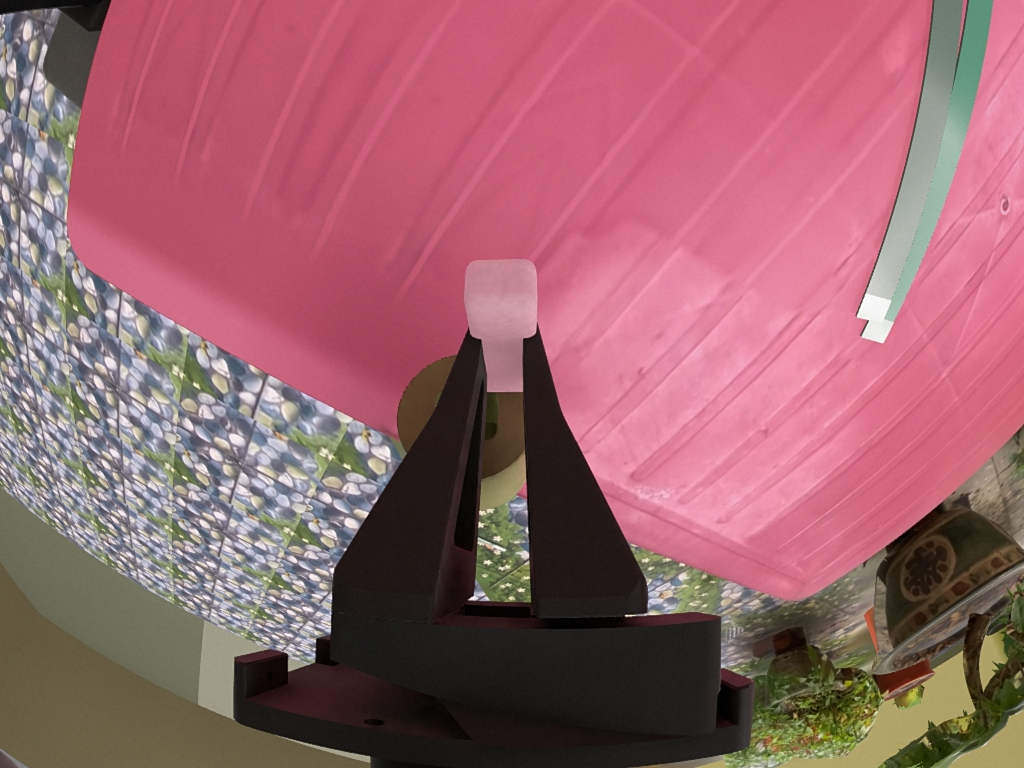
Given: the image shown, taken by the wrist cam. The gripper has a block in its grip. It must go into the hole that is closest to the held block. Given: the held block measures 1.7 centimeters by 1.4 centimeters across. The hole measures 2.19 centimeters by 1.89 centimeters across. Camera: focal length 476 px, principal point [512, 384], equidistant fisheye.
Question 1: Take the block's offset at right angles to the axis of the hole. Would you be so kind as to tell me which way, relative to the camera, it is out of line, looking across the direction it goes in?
Away from the camera
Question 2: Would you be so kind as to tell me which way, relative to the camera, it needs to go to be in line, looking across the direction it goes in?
Toward the camera
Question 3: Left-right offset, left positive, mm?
-15.1 mm
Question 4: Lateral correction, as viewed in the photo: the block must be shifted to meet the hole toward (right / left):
Left
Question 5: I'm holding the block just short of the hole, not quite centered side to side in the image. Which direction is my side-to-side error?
Rightward.
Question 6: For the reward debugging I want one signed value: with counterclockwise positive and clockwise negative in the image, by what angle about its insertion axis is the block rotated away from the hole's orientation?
2°
